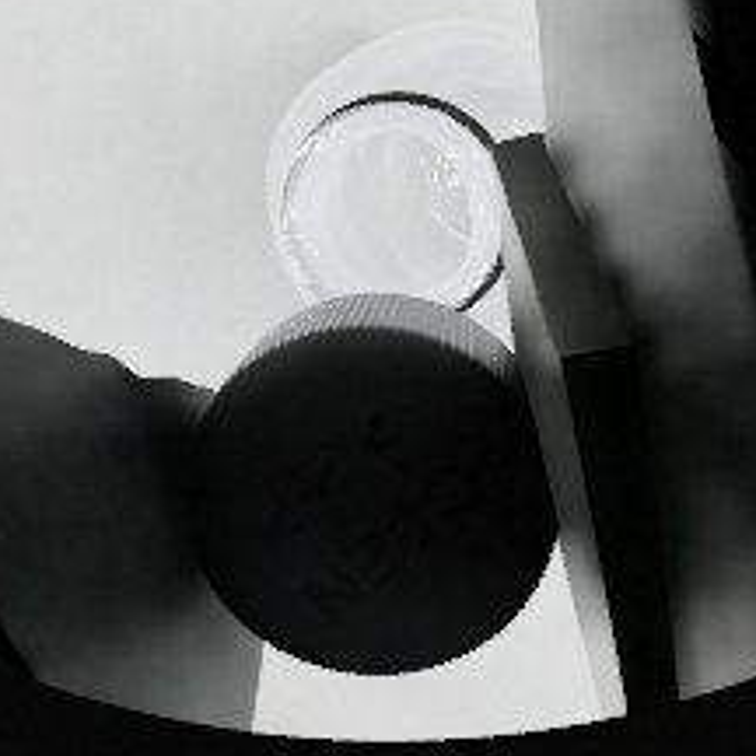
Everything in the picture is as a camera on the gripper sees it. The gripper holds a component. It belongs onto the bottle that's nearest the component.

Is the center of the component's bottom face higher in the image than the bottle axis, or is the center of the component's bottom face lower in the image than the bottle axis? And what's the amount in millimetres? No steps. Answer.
18.4 mm lower

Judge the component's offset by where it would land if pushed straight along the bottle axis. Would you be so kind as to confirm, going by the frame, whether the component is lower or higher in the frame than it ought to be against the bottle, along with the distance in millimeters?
Lower, 18.4 mm

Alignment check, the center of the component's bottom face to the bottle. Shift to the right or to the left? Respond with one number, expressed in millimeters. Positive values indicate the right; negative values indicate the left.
-6.2

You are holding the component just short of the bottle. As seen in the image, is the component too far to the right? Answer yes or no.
Yes

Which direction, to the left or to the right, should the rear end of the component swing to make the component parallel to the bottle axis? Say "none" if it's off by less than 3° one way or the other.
left
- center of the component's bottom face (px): [381, 458]
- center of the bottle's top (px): [377, 221]
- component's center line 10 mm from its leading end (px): [371, 498]
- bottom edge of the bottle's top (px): [377, 329]
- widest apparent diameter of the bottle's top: 217 px
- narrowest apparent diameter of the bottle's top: 209 px
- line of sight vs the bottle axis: 11.9°
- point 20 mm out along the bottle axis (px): [338, 238]
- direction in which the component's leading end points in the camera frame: [0.04, -0.07, 1.00]

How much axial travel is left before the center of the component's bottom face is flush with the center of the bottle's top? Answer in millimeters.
Hard to tell when looking along the axis: about 26 to 39 mm. A look from the side would help.
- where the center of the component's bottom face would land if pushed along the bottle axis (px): [431, 380]
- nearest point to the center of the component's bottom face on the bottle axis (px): [309, 250]
